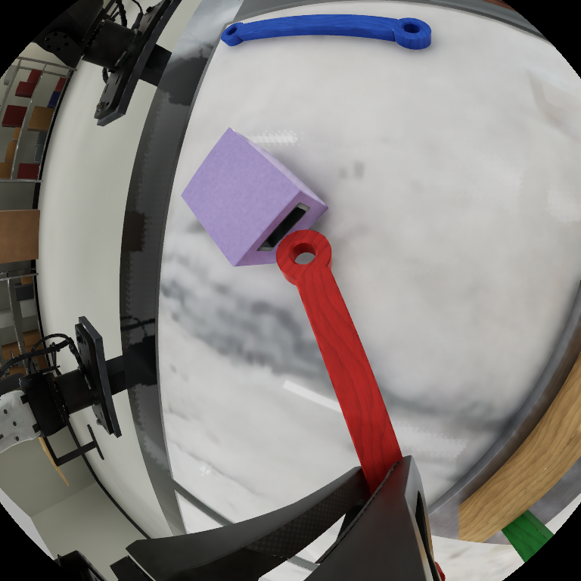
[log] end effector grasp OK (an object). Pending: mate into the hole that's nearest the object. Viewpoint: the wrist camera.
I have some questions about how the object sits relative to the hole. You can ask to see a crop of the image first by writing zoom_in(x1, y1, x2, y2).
zoom_in(230, 140, 510, 420)
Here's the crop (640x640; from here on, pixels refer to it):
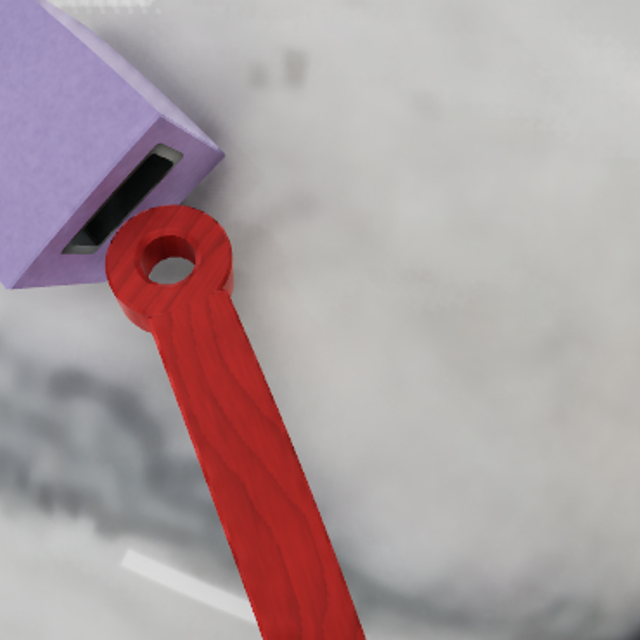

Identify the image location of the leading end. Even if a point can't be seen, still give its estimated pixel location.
[151, 222]

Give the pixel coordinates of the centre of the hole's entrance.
[123, 202]

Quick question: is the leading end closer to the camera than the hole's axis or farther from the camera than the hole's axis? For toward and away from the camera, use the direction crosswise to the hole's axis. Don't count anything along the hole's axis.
Farther

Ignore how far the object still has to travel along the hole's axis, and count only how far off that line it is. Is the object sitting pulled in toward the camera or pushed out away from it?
Pushed out away from the camera, 3.5 mm.

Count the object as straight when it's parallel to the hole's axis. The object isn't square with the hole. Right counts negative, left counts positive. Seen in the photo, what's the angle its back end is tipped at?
16°

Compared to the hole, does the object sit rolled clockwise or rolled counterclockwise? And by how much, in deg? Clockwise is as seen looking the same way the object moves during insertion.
Clockwise, 27 degrees

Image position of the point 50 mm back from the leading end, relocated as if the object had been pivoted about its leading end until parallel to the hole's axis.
[330, 431]

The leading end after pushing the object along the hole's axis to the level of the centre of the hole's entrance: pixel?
[133, 202]

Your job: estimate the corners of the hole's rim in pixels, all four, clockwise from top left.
[152, 152], [175, 162], [98, 246], [69, 244]

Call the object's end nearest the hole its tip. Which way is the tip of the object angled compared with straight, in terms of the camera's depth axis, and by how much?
Away from the camera, 16°

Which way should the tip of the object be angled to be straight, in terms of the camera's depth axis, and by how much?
Toward the camera, 16°

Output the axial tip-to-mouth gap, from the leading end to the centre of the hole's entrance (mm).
5.3 mm
